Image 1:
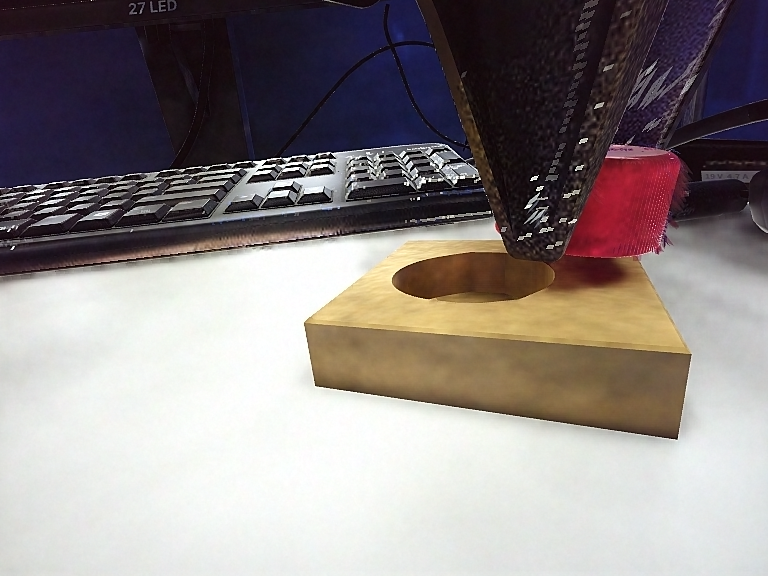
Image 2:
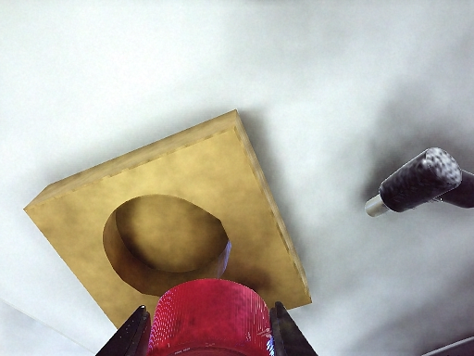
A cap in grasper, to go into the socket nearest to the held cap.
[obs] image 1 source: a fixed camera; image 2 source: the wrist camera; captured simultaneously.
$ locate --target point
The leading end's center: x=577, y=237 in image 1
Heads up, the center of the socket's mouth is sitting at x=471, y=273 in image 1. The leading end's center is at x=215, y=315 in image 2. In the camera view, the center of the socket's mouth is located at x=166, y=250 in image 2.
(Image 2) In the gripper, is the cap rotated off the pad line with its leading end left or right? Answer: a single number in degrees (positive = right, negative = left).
1

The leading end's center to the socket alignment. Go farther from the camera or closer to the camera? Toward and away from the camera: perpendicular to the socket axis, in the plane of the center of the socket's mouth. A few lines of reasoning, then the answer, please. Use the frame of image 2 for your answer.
Image 2: leading end at x=215, y=315, socket at x=166, y=250
Image 1: leading end at x=577, y=237, socket at x=471, y=273
Let g be the gap along the axis, d the offset away from image 2's camera, and s the offset to the right in image 2
s ≈ 16.6 mm
In image 2 it looks 13.9 mm out along the axis: 0.63 g + 0.77 d - 0.1 s = 13.9
In image 1 it looks 6.7 mm out along the axis: 0.95 g - 0.22 d + 0.22 s = 6.7
Solving: g = 6.6 mm, d = 14.8 mm
Answer: closer

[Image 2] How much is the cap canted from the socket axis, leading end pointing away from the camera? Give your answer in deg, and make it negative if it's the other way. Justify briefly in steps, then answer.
If it were straight, the cap would be seen about 47° from end-on
It's seen about 54° from end-on
Its tail end leans 54 - 47 = 7° farther from the camera, so its leading end points closer to the camera
Answer: -7

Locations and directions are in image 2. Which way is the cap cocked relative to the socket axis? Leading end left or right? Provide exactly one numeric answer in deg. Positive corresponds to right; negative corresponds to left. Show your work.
Leading end at x=215, y=315
10 mm back along its center line: x=213, y=348
If it were straight, that would be at x=212, y=345
The difference has a component of 1.4 px right
At about 3.84 px/mm, that's 1.4 / 3.84 = 0.4 mm
Its tail end leans asin(0.4 / 10) = 2° that way, so its leading end points left
Answer: -2
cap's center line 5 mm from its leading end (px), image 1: x=581, y=214
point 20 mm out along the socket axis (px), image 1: x=468, y=182
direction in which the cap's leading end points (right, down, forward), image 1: [0.00, 0.91, 0.41]
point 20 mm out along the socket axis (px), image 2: x=150, y=304
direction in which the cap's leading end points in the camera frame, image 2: [0.00, -0.55, 0.83]
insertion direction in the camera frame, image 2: [0.01, -0.44, 0.90]
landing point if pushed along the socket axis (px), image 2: x=216, y=298
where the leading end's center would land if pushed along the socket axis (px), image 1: x=575, y=267

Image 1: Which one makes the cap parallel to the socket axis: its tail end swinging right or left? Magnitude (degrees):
left, 7°
